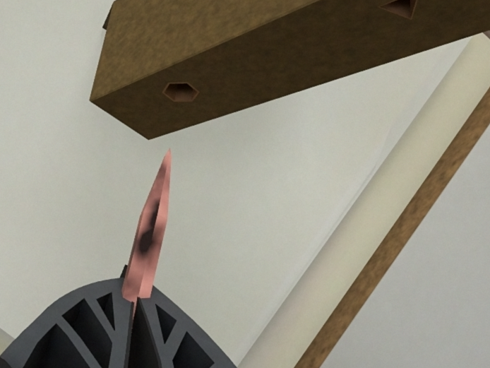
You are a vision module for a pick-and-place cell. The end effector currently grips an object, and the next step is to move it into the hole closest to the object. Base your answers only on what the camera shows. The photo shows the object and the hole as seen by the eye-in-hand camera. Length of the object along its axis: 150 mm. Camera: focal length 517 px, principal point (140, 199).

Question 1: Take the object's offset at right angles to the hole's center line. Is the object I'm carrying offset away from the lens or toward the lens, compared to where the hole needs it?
It's offset toward the lens.

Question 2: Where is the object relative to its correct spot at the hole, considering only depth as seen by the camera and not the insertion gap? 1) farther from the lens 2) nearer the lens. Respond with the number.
2

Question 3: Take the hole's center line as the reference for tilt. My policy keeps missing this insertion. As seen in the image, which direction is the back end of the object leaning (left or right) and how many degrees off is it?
Left, 3 degrees

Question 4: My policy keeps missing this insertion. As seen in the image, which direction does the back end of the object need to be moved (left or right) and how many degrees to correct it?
Right, 3 degrees

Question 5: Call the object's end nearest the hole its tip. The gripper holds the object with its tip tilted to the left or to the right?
The tip is tilted to the right.
